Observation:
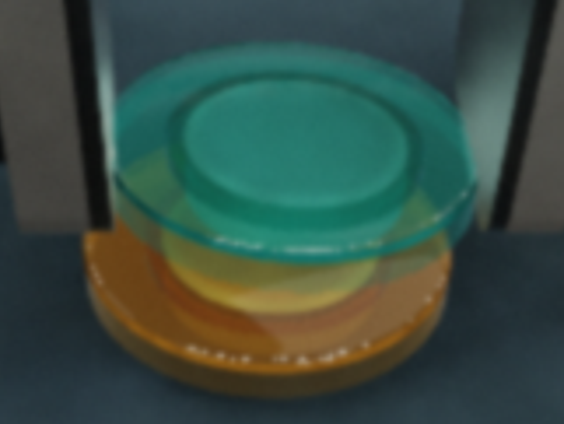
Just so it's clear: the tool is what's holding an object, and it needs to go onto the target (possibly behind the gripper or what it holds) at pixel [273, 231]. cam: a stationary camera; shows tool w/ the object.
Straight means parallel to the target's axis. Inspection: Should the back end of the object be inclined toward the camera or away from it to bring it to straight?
The back end should be inclined 3° toward the camera.

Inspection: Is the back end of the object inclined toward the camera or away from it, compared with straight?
The back end is inclined 3° away from the camera.

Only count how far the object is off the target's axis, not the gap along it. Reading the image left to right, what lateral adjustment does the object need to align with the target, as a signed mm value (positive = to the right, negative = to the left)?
-1.8 mm

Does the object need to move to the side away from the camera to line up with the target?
No
